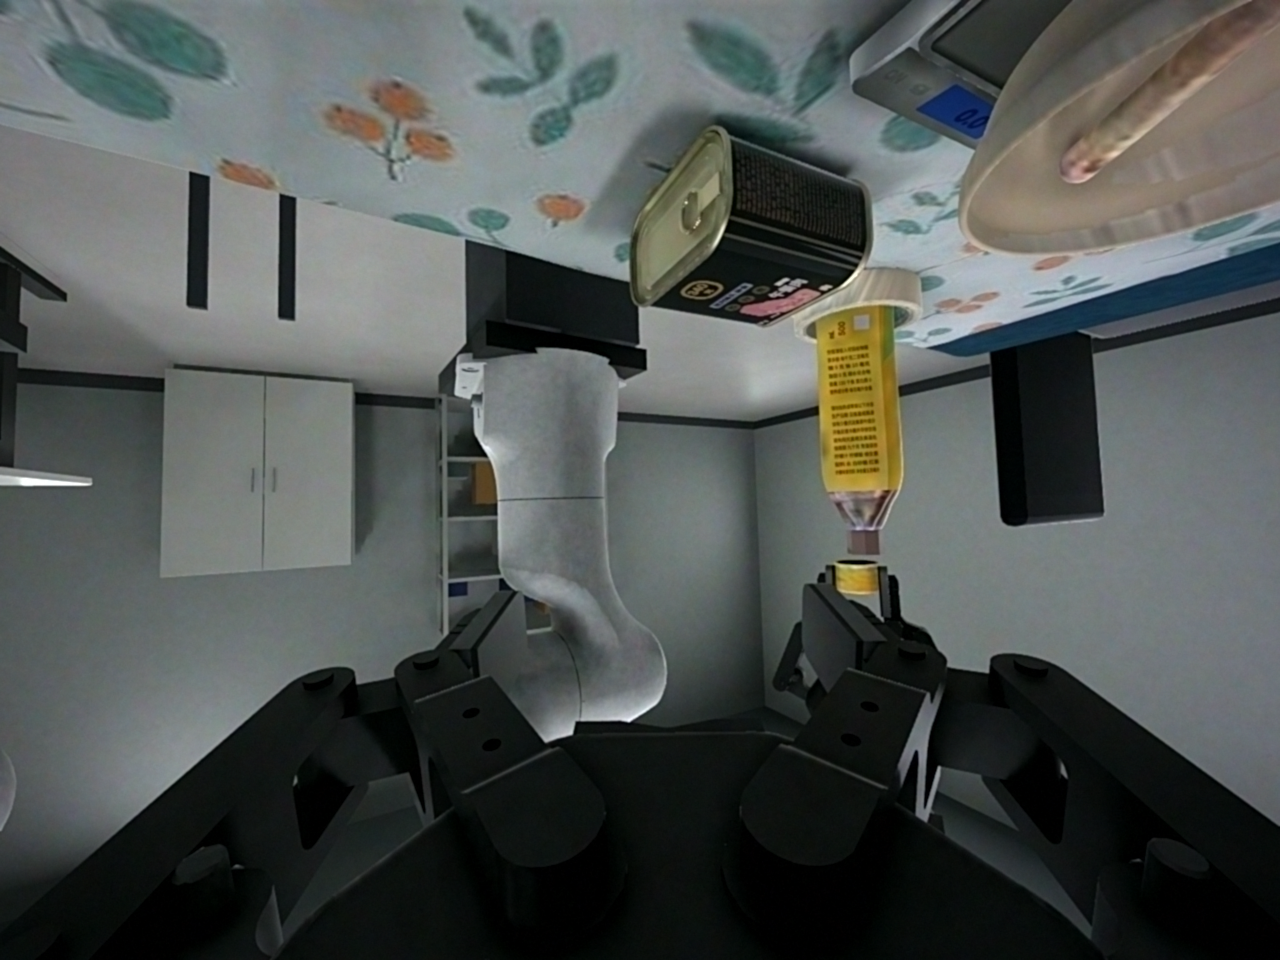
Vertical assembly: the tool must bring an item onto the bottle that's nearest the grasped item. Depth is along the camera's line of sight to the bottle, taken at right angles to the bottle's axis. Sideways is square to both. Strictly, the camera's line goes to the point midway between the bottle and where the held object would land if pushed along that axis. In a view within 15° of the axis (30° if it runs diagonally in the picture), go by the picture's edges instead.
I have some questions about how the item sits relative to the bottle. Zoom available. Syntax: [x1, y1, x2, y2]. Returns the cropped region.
[800, 510, 910, 620]
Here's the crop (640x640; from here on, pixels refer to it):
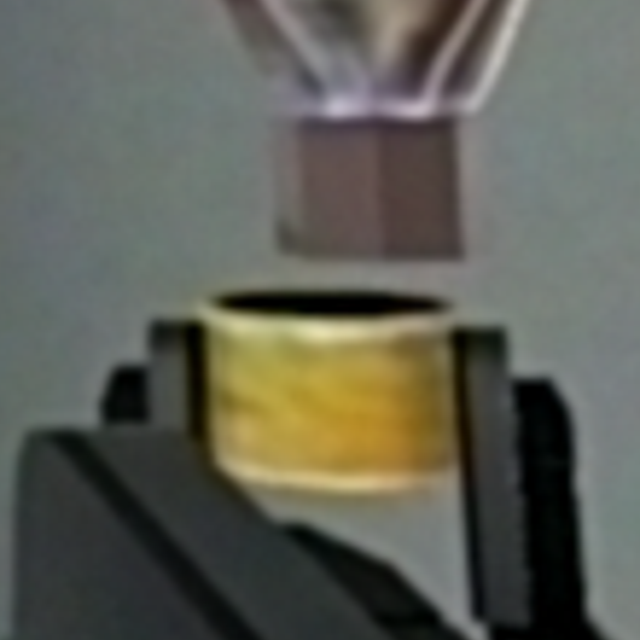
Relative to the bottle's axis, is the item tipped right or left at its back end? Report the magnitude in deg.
Right, 1°
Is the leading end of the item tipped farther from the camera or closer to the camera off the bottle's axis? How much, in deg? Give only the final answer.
Closer, 1°
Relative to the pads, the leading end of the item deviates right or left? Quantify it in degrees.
0°
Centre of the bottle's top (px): (384, 253)
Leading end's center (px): (326, 303)
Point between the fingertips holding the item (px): (330, 373)
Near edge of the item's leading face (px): (326, 320)
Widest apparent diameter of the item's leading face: 260 px
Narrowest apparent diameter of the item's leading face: 32 px
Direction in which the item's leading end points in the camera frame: [-0.04, -1.00, 0.04]
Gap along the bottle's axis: 7.1 mm
